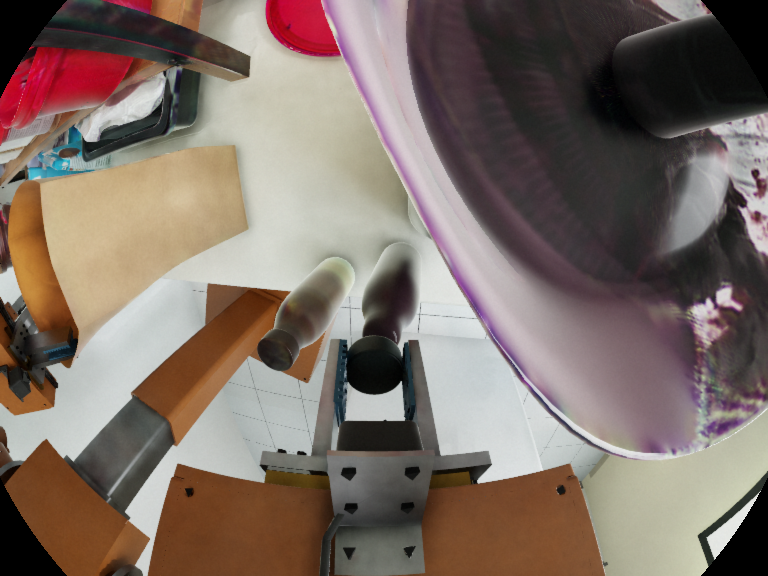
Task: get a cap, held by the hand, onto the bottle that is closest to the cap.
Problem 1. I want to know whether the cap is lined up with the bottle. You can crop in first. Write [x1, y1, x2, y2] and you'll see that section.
[310, 290, 430, 410]
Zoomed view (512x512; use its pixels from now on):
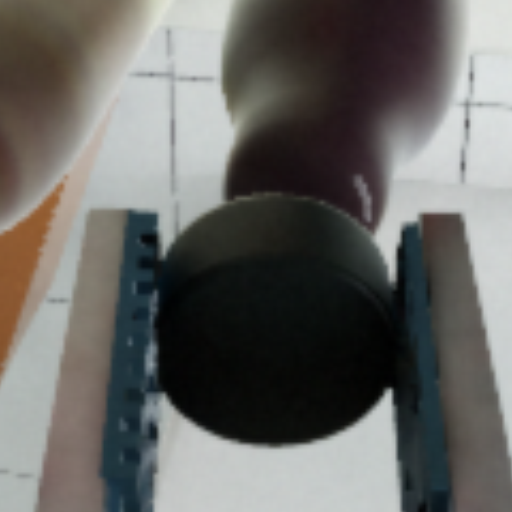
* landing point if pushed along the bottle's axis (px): (303, 183)
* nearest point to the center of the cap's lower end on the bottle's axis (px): (268, 327)
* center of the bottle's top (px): (298, 218)
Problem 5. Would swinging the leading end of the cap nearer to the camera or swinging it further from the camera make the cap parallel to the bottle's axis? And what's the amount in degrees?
nearer, 3 degrees
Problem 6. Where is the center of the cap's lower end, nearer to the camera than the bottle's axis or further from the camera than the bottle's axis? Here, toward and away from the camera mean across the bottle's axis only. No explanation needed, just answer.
nearer
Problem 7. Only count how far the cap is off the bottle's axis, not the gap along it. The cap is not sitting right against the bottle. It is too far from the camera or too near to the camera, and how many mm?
Too near to the camera, by 7 mm.
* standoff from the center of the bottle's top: 2.8 cm
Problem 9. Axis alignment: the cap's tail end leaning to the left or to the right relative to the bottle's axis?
right
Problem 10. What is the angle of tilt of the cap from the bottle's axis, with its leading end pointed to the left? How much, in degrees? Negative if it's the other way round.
+9
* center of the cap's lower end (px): (273, 290)
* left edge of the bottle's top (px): (232, 200)
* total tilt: 10 degrees
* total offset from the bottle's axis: 0.7 cm
